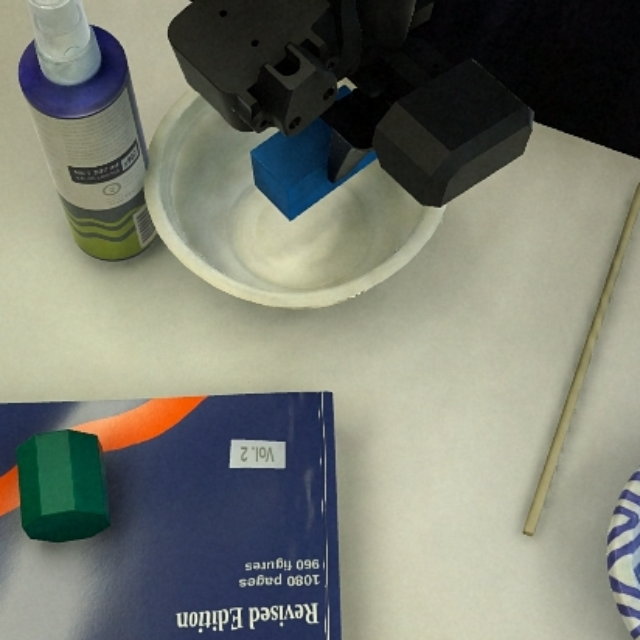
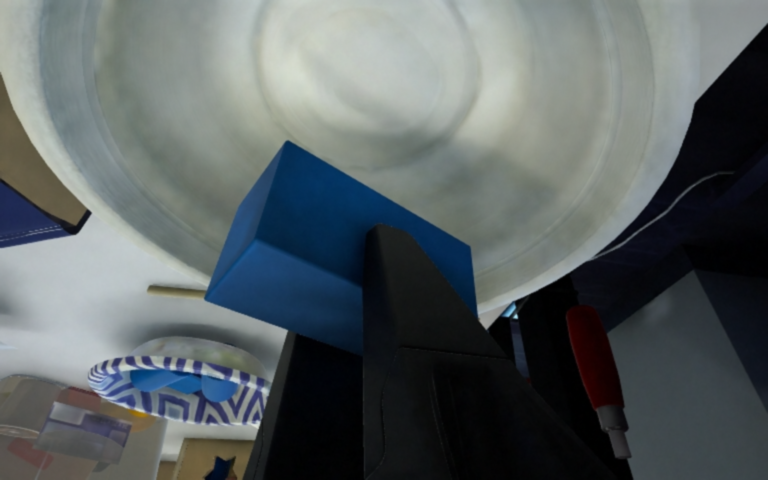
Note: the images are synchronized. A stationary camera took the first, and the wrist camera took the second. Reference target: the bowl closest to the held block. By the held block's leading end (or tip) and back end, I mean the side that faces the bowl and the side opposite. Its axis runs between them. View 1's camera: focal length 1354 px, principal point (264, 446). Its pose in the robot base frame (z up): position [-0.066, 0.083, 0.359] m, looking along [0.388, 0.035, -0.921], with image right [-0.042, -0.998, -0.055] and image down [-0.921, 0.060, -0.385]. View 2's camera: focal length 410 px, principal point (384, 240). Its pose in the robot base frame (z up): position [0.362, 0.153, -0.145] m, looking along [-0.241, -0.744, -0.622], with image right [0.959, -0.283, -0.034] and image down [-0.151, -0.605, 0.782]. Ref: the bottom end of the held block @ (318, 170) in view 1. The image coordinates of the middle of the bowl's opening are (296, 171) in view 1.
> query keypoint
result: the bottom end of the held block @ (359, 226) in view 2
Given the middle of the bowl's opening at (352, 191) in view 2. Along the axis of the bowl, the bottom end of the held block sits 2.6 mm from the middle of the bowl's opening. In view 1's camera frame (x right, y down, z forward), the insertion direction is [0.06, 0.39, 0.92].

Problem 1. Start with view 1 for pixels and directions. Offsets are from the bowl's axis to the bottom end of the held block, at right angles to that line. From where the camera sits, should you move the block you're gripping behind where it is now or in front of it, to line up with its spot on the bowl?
Behind

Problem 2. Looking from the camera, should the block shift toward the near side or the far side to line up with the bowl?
Far side

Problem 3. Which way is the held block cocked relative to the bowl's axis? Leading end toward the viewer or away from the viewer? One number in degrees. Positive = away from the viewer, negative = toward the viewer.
+1

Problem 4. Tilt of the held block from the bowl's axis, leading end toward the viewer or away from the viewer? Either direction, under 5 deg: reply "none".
none

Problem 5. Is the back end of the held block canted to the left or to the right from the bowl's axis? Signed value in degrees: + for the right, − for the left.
-1

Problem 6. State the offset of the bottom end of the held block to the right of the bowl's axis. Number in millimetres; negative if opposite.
+11.2

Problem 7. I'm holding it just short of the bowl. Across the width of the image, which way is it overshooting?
To the right.

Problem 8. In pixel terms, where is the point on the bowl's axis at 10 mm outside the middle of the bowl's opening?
(295, 159)

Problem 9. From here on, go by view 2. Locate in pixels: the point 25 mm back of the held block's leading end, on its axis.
(350, 303)

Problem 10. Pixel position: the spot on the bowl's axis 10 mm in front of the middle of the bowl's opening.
(349, 219)

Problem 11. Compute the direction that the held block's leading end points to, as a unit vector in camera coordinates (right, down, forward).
[0.05, -0.77, 0.63]

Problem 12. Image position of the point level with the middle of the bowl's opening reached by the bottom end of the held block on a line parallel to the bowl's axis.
(359, 219)

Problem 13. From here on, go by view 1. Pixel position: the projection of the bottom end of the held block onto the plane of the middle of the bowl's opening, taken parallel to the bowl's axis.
(318, 173)

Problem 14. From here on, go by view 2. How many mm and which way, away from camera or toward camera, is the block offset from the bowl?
11.0 mm away from the camera.
